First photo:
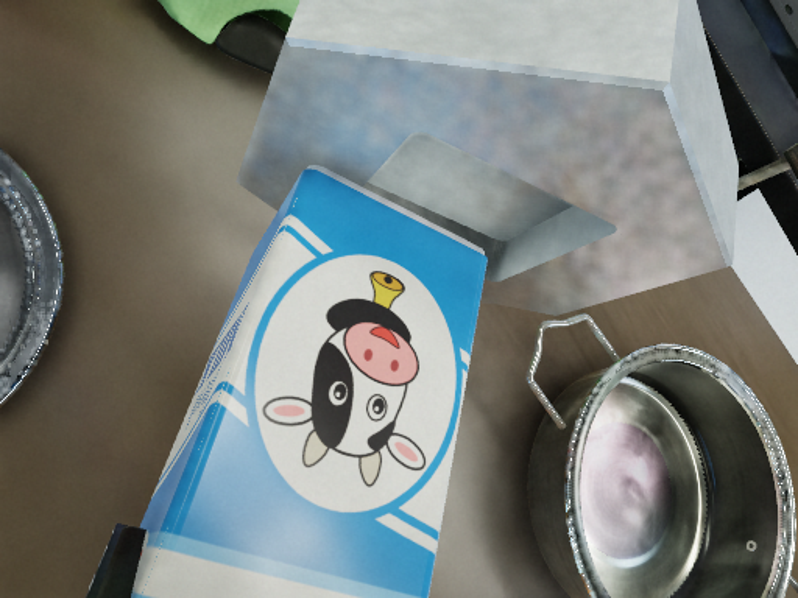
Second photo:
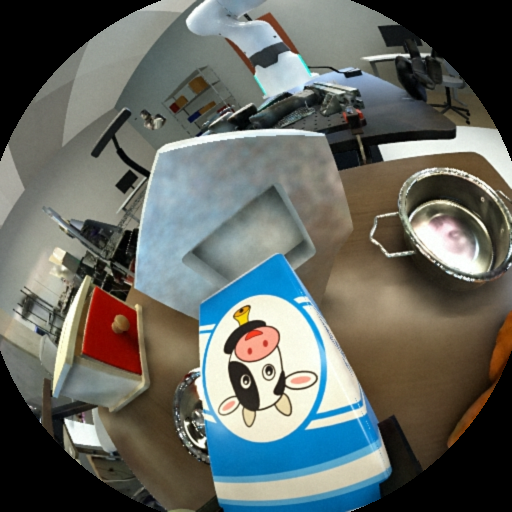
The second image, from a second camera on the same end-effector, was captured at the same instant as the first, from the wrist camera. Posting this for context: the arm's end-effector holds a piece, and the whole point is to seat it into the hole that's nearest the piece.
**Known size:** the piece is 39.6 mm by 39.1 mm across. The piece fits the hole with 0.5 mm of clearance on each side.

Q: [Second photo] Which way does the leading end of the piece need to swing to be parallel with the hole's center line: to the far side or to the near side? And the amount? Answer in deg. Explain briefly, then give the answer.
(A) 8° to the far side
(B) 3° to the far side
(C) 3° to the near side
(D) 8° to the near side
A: If it were straight, the piece would be seen about 57° from end-on
It's seen about 49° from end-on
Its back end leans 57 - 49 = 8° to the near side, so its leading end points to the far side
So: D

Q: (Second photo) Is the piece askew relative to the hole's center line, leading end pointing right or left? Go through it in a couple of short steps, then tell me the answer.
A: Leading end at (261, 302)
50 mm back along its center line: (298, 417)
If it were straight, that would be at (314, 411)
The difference has a component of 14.6 px left
At about 3.22 px/mm, that's 14.6 / 3.22 = 4.5 mm
Its back end leans asin(4.5 / 50) = 5° that way, so its leading end points right
So: Right

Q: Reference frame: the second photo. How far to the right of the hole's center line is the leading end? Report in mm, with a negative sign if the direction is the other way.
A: -7.2

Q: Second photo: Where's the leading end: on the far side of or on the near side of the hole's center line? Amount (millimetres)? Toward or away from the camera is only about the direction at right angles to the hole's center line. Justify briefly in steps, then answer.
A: The second photo: leading end at (261, 302), hole at (258, 255)
The first photo: leading end at (364, 247), hole at (464, 222)
Let g be the gap along the axis, d the offset away from the second photo's camera, and s the offset to the right in the second photo
s ≈ -7.2 mm
In the second photo it looks 18.3 mm out along the axis: 0.7 g + 0.72 d + 0.05 s = 18.3
In the first photo it looks -19.3 mm across the axis (right is positive): -0.62 d + 0.78 s = -19.3
Solving: g = 4.0 mm, d = 22.1 mm
So: Far side, 22.1 mm

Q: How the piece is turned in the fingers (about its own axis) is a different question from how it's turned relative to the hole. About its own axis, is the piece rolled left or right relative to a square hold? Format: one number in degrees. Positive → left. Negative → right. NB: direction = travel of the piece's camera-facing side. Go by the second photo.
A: -1
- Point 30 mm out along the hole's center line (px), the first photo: (428, 371)
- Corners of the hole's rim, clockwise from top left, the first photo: (414, 126), (622, 229), (495, 283), (335, 216)
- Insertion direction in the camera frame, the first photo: [0.24, -0.92, 0.32]
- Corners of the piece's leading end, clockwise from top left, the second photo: (197, 301), (277, 248), (313, 300), (249, 336)
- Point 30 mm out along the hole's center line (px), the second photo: (296, 324)
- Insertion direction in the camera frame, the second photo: [-0.33, -0.61, 0.72]
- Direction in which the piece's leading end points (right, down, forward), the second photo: [-0.20, -0.54, 0.82]
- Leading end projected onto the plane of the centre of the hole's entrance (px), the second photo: (257, 295)
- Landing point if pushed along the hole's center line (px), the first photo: (370, 229)

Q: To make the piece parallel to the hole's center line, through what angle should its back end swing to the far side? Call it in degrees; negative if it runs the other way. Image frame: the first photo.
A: 10

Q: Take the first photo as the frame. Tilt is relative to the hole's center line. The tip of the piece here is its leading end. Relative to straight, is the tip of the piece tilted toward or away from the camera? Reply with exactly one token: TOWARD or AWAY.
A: AWAY
